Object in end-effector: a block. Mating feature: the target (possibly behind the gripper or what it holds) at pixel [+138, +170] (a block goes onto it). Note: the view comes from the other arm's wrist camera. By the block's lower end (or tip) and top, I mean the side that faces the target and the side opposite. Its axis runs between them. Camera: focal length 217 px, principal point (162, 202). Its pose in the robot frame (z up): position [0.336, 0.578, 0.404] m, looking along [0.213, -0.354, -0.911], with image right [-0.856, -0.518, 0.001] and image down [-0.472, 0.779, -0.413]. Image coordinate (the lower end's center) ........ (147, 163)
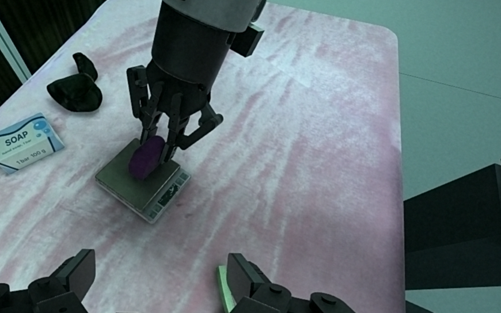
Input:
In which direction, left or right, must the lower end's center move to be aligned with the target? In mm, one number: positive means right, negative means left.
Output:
-16.1
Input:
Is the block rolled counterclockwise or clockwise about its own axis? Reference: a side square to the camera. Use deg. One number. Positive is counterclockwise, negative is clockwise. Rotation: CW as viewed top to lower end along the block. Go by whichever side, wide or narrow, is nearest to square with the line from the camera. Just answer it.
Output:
-34
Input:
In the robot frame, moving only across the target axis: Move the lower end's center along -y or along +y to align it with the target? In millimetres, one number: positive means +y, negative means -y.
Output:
14.7
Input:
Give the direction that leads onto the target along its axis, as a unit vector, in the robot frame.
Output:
[0.00, 0.00, -1.00]
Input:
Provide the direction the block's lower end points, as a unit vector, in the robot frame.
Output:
[0.10, 0.10, -0.99]
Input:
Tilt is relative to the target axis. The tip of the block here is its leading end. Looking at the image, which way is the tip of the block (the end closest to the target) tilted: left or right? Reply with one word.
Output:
left
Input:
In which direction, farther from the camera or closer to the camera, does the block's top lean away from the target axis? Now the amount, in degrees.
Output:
1 degree farther
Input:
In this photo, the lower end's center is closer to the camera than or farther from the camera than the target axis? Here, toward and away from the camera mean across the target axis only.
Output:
Farther
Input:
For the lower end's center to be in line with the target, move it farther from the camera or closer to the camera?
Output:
Closer
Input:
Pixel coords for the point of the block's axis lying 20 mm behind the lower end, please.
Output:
(148, 155)
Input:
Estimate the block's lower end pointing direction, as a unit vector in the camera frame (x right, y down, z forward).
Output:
[-0.14, 0.44, 0.89]
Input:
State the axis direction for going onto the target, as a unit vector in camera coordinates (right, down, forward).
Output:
[0.00, 0.41, 0.91]
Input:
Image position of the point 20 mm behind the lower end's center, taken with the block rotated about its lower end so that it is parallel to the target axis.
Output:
(146, 155)
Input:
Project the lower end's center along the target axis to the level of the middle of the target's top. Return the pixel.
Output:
(148, 166)
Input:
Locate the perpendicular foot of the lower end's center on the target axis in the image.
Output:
(137, 168)
